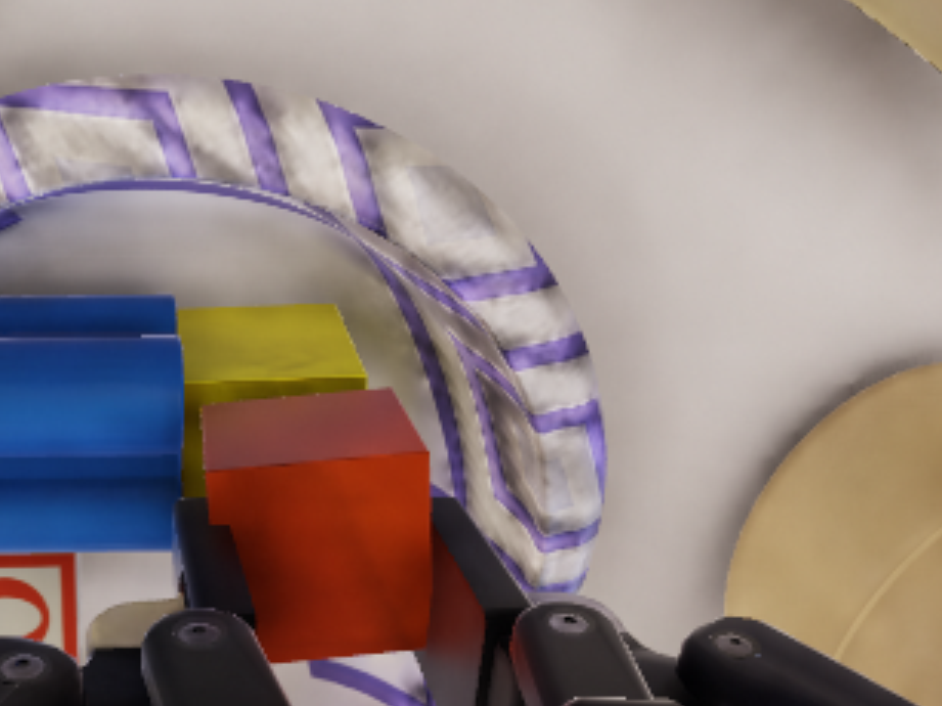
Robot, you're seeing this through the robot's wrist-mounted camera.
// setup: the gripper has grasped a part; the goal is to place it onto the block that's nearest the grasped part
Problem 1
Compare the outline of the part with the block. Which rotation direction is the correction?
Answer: Clockwise
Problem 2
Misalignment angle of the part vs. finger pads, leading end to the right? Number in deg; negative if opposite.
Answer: 4
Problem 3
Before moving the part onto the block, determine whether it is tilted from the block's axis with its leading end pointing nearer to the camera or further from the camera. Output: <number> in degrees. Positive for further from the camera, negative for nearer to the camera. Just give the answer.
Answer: 10
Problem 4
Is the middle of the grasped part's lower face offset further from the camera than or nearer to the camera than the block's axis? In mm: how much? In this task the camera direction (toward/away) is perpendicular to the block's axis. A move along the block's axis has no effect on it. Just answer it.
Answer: 1.6 mm further
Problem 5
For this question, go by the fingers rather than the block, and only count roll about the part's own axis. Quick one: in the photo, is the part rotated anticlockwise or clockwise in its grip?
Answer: It's rotated anticlockwise in its grip.
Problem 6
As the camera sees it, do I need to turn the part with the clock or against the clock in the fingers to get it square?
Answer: with
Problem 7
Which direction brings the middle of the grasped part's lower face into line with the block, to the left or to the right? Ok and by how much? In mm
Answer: 3.7 mm left
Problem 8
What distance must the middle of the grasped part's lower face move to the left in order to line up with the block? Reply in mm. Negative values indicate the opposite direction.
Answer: 3.7
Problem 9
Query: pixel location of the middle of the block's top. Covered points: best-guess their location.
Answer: x=272, y=462
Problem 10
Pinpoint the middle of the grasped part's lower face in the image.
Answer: x=303, y=485
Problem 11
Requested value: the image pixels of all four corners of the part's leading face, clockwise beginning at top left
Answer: x=200, y=404, x=392, y=386, x=399, y=561, x=217, y=578
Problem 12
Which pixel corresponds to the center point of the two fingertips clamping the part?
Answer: x=313, y=554
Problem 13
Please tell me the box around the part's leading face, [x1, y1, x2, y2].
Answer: [200, 386, 399, 578]
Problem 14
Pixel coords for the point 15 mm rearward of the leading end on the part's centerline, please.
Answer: x=313, y=523
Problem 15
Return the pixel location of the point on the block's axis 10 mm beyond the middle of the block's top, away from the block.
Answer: x=281, y=496
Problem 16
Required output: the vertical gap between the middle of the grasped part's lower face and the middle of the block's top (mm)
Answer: 6.2
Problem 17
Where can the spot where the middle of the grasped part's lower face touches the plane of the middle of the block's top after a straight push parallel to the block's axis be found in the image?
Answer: x=297, y=464
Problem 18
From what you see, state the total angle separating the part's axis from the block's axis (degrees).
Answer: 10
